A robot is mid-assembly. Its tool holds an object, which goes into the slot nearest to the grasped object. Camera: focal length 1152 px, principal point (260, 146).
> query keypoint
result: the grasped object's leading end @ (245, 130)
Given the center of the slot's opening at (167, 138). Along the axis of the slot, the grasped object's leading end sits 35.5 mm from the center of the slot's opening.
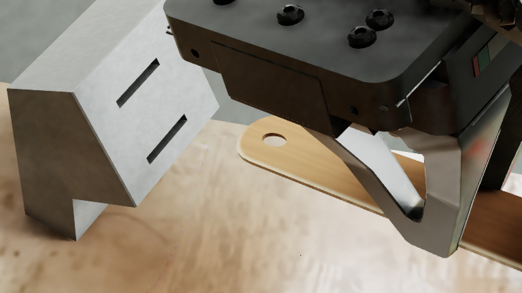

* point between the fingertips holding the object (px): (458, 214)
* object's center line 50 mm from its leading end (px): (365, 175)
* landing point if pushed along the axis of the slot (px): (164, 124)
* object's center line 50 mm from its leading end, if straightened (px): (376, 140)

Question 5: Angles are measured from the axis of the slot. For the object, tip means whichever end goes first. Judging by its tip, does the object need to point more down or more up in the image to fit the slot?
down

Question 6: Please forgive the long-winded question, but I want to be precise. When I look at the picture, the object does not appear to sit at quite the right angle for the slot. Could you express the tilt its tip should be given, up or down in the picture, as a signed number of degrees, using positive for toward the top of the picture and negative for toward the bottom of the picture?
-12°

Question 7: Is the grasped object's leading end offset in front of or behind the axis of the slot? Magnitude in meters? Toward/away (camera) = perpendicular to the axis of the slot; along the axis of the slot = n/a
in front, 0.0020 m

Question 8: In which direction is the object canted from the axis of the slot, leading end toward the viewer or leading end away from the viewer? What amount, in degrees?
away, 3 degrees

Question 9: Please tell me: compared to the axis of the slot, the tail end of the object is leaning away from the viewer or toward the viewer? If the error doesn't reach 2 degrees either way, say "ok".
toward

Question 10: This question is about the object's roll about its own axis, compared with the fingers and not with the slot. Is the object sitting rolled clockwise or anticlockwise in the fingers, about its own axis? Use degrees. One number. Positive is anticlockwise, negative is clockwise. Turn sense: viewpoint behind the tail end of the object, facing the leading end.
0

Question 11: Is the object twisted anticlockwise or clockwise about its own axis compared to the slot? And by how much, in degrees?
anticlockwise, 1 degree
